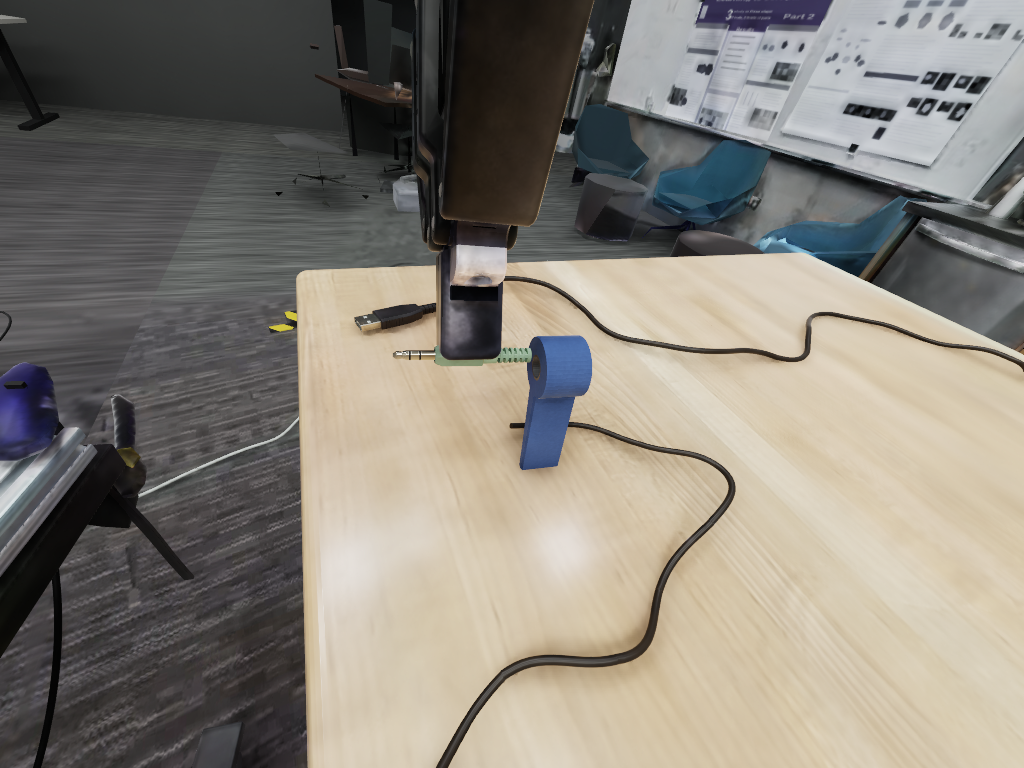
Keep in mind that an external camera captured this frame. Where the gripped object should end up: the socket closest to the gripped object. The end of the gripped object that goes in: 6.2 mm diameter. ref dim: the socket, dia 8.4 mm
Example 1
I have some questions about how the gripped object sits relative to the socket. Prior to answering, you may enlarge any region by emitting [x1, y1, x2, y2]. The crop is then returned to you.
[470, 300, 570, 400]
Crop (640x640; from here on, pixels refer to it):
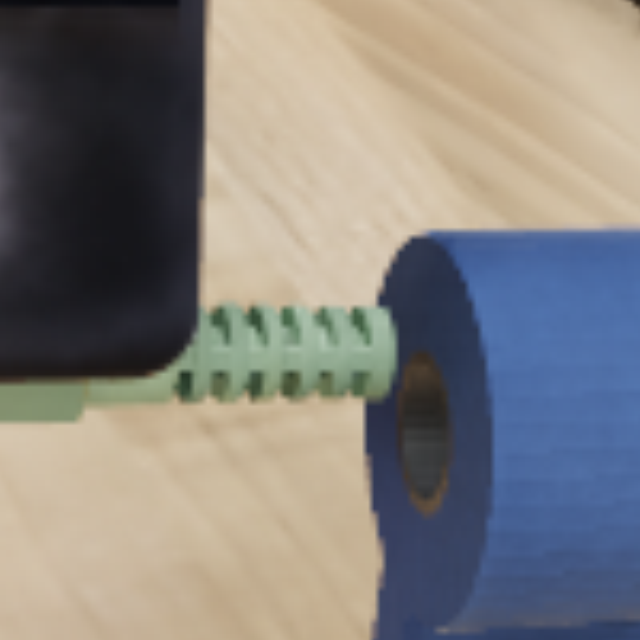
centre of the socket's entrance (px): (423, 432)
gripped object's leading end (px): (380, 352)
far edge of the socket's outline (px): (402, 432)
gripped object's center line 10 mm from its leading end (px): (222, 352)
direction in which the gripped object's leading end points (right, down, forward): [0.95, -0.02, 0.30]
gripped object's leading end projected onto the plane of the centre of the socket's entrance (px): (429, 351)
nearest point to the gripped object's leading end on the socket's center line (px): (375, 434)

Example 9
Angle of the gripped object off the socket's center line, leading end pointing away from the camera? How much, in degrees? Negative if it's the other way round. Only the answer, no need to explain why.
2

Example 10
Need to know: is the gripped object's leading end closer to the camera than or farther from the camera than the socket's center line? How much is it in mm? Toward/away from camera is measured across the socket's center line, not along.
closer, 1.6 mm

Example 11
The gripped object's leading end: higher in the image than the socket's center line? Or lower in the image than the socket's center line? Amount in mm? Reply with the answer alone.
higher, 5.0 mm

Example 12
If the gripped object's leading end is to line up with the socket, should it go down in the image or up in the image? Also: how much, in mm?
down, 5.0 mm
